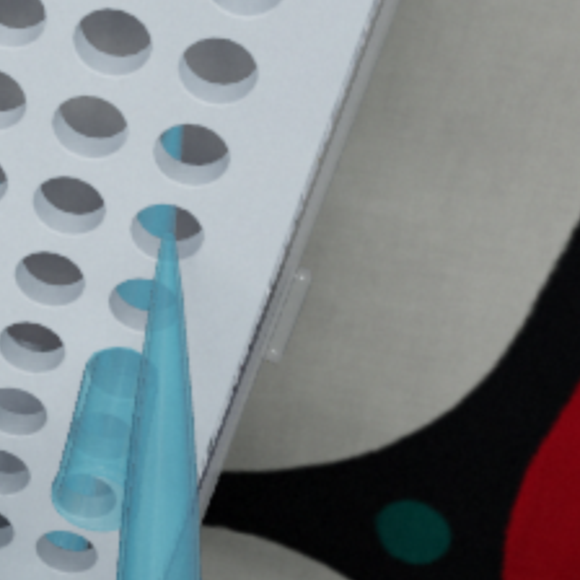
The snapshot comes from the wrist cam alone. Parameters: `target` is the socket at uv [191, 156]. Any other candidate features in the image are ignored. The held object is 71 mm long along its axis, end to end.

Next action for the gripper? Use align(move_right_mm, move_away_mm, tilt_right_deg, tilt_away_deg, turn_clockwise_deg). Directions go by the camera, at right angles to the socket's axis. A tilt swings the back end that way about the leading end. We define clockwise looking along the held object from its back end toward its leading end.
align(0.6, -9.6, -6, 1, 0)
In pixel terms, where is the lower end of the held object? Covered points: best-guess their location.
(168, 238)
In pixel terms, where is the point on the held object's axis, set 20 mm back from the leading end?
(164, 370)
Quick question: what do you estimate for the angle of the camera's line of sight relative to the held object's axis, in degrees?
38
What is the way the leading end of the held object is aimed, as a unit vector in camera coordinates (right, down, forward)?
[0.07, -0.57, 0.82]
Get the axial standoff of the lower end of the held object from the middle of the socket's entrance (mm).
1.6
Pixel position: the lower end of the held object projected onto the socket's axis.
(189, 165)
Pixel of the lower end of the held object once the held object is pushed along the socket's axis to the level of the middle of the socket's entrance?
(170, 228)
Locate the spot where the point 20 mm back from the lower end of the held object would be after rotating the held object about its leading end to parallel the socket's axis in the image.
(141, 370)
